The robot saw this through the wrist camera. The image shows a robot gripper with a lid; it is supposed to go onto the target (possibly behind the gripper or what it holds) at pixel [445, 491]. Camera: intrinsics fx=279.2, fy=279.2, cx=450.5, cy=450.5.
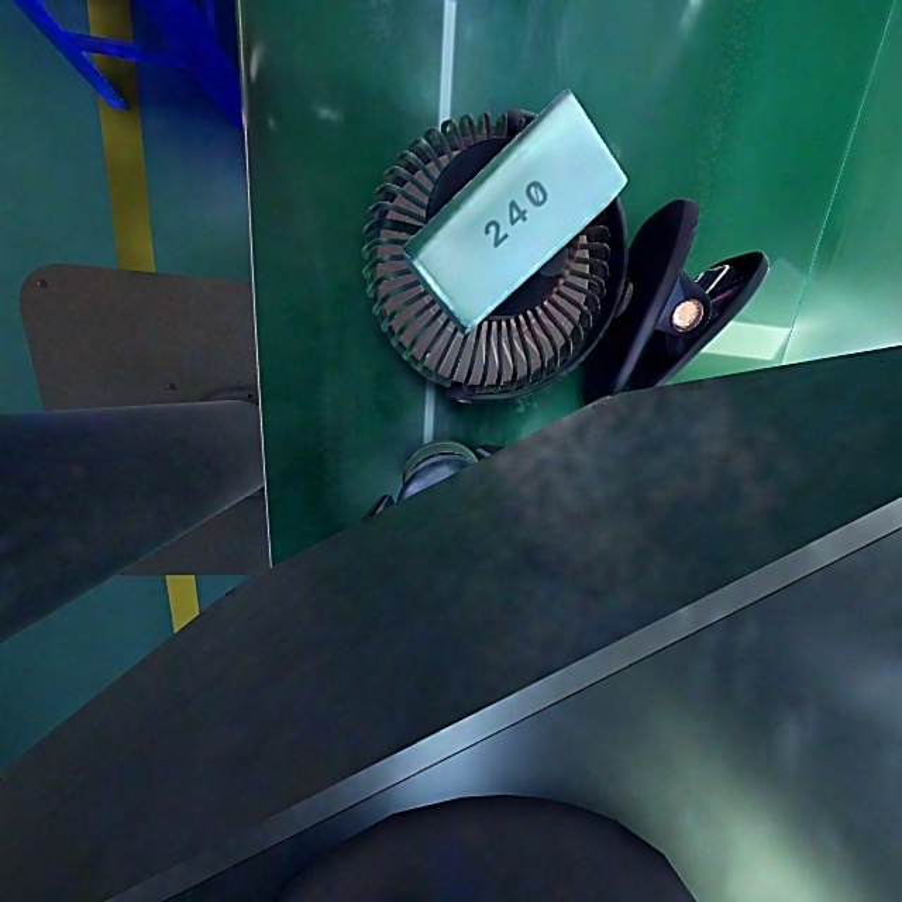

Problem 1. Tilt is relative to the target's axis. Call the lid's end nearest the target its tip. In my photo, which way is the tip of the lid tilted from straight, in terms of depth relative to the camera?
Away from the camera
